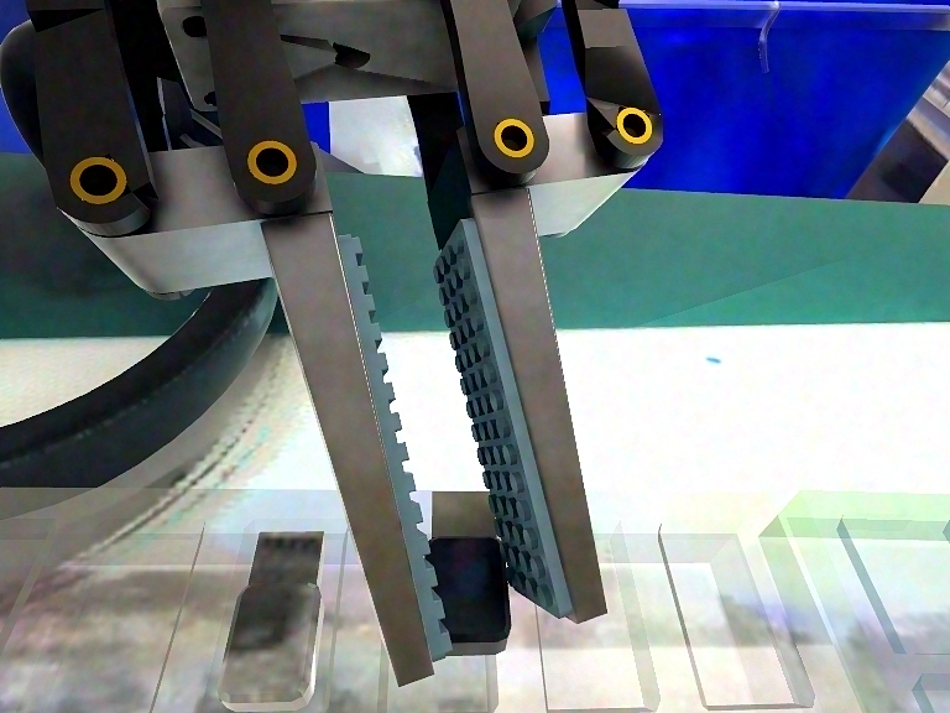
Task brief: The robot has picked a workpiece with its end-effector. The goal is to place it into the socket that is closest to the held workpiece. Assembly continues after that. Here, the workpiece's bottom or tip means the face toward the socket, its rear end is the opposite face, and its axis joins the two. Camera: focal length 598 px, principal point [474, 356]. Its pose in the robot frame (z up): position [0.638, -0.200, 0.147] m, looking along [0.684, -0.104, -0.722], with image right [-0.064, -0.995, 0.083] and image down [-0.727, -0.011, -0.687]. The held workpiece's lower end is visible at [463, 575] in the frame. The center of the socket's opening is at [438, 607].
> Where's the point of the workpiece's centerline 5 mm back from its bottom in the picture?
[465, 562]
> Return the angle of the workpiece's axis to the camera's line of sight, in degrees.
27.4°
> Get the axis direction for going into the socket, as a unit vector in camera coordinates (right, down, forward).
[-0.08, 0.69, 0.72]
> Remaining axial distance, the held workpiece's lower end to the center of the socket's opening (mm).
1 mm
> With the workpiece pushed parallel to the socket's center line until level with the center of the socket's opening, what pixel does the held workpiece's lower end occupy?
[463, 578]
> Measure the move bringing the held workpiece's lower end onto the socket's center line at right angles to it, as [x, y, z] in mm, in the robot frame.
[-5.2, 4.7, 0.0]
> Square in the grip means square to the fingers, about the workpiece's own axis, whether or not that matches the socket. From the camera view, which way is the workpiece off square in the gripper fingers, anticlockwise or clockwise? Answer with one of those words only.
clockwise
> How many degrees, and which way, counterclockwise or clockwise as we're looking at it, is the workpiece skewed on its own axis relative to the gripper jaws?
17.3 degrees clockwise
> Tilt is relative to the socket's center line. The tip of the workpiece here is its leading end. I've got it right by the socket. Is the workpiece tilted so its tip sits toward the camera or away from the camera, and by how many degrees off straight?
Tip toward the camera, 3.6°
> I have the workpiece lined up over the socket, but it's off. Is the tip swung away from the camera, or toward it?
Toward the camera.
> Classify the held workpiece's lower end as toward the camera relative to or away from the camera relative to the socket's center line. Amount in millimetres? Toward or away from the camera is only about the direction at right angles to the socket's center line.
away, 6 mm
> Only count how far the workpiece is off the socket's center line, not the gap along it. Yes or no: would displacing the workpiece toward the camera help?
Yes
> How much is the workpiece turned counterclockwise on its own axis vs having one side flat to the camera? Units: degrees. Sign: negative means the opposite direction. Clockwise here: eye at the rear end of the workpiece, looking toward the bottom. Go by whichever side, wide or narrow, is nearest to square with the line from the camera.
6.6
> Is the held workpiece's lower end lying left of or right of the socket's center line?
right
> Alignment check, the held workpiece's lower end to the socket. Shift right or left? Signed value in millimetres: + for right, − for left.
-4
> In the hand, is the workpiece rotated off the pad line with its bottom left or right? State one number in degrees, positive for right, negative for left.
-0.6
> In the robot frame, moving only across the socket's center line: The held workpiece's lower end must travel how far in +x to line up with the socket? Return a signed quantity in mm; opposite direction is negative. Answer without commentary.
-5
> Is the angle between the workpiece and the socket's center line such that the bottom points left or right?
right
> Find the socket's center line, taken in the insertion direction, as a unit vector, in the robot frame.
[0.00, 0.00, -1.00]
